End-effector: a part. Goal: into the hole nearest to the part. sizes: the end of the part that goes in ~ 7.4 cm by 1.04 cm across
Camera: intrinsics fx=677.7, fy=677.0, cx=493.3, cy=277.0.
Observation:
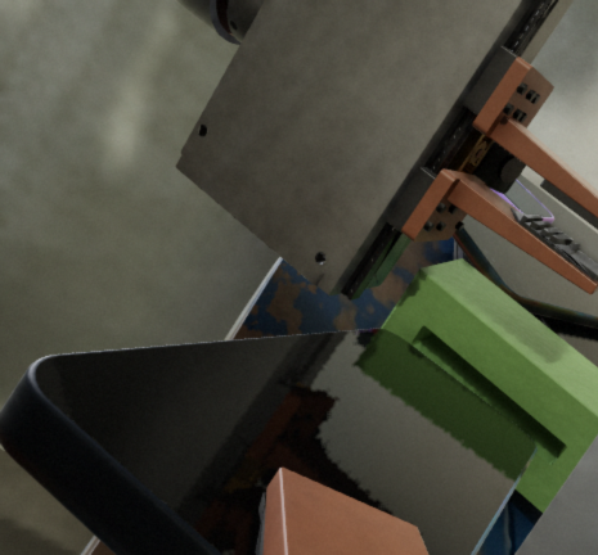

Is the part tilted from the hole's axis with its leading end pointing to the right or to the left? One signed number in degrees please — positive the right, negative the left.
-8.7
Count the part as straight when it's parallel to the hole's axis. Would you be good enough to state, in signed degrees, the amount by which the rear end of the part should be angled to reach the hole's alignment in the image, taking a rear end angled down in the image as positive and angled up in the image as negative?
+9.6°
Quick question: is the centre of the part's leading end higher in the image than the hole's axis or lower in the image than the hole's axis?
Higher
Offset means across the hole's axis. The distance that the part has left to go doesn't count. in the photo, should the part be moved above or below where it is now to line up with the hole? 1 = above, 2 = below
2
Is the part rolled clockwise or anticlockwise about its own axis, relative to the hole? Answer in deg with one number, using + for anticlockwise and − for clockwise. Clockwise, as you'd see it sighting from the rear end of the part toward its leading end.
2.6
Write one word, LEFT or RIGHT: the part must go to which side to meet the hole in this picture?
RIGHT
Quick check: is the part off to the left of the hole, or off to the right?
It's off to the left.
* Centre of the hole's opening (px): [486, 394]
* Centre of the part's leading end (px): [455, 394]
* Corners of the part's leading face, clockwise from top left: [399, 334], [529, 434], [513, 456], [384, 356]
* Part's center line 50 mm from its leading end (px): [416, 414]
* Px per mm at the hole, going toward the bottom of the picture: 2.4
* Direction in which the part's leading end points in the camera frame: [0.19, 0.05, 0.98]
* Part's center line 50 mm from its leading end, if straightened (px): [392, 439]
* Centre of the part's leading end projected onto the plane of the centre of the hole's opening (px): [469, 384]
